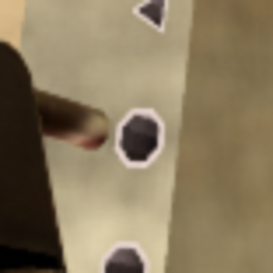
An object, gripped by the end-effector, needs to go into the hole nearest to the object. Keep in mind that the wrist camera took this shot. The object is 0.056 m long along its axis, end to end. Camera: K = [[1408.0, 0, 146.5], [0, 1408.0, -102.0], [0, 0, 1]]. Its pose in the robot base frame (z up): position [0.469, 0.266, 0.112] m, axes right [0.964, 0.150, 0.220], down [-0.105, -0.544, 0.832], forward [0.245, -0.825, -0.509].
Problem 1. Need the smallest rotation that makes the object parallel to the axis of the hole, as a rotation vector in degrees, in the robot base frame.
[1, 1, -1]
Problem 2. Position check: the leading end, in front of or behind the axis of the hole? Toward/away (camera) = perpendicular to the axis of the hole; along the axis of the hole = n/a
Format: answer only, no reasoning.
In front
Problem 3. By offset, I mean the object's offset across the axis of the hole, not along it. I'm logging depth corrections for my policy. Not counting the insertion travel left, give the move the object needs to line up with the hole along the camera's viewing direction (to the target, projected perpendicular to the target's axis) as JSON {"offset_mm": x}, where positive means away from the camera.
{"offset_mm": 4.9}
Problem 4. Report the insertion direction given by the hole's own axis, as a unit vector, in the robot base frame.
[0.72, -0.69, 0.00]
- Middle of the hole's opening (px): (139, 137)
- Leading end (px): (94, 129)
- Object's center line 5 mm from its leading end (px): (63, 120)
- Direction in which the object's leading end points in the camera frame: [0.61, 0.32, 0.72]
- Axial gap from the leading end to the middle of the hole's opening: 13.9 mm
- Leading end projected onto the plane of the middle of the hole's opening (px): (170, 152)
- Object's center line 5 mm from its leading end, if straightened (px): (64, 121)
